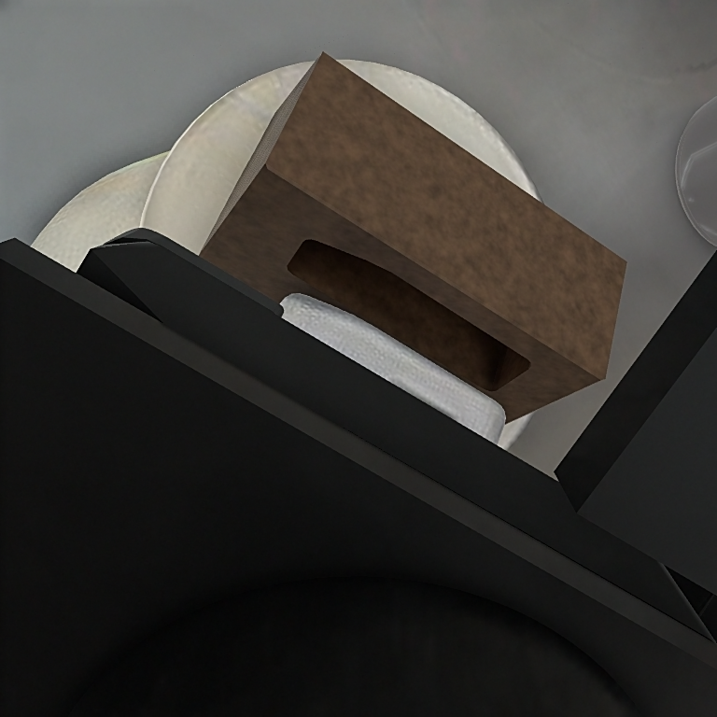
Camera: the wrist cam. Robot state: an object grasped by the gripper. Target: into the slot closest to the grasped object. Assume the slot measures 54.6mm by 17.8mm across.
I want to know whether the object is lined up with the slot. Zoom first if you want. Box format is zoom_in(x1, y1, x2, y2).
zoom_in(140, 110, 540, 510)
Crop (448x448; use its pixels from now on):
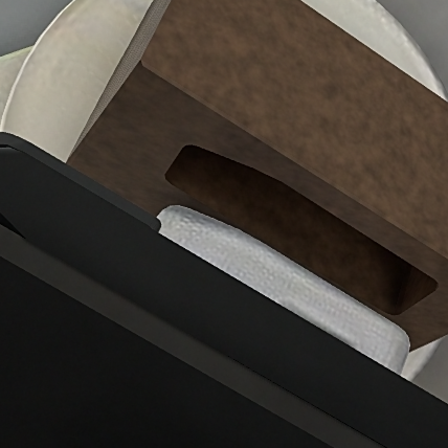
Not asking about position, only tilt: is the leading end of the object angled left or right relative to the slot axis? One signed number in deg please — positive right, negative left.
+5
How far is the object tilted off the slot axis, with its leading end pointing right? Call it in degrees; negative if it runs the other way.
+5
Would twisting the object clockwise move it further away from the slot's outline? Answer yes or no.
No
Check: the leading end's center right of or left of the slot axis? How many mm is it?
0 mm
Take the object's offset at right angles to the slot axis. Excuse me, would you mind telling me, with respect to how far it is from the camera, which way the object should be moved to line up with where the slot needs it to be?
Nearer the camera
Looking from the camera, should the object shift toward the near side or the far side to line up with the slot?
Near side
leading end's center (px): (285, 279)
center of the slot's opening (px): (304, 231)
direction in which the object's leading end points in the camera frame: [0.37, -0.77, 0.51]
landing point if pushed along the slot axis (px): (292, 259)
